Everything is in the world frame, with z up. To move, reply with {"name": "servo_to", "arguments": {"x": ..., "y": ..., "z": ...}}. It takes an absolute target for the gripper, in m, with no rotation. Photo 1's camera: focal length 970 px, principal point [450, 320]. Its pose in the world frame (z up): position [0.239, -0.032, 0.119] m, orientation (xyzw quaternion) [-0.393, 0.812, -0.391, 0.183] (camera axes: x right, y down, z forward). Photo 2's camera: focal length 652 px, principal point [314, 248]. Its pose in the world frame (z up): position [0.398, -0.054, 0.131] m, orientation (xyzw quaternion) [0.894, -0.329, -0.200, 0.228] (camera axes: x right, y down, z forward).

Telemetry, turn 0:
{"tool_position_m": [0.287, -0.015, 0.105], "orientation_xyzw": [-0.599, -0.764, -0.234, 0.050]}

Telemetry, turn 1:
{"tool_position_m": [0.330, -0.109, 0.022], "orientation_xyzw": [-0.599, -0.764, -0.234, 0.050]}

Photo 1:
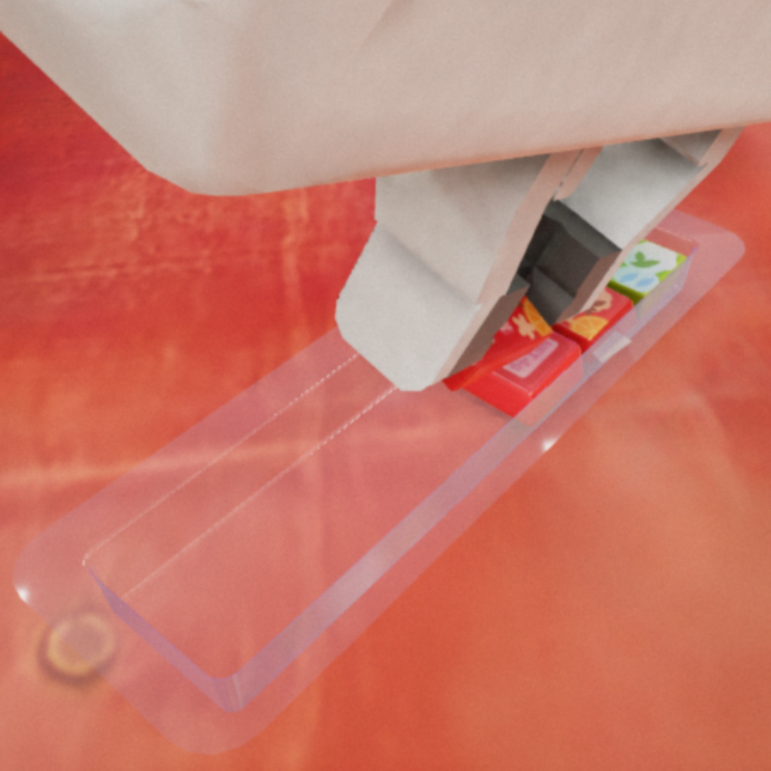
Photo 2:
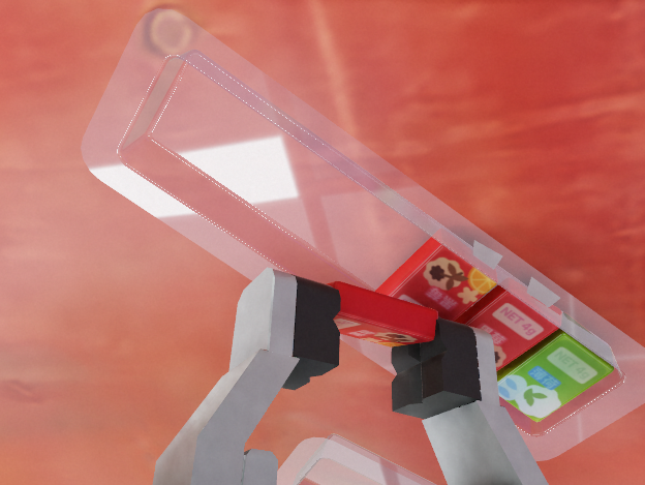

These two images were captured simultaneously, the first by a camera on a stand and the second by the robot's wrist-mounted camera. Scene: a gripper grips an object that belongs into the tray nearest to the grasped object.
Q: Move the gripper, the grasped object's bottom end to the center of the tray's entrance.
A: {"name": "servo_to", "arguments": {"x": 0.331, "y": -0.108, "z": 0.013}}
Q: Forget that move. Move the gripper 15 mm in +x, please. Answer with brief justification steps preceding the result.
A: Now at [0.330, -0.109, 0.022]
Move by [0.015, 0.000, 0.000]
x: 0.330 + 0.015 = 0.345
y: -0.109 + 0.000 = -0.109
z: 0.022 + 0.000 = 0.022
So: {"name": "servo_to", "arguments": {"x": 0.345, "y": -0.109, "z": 0.022}}
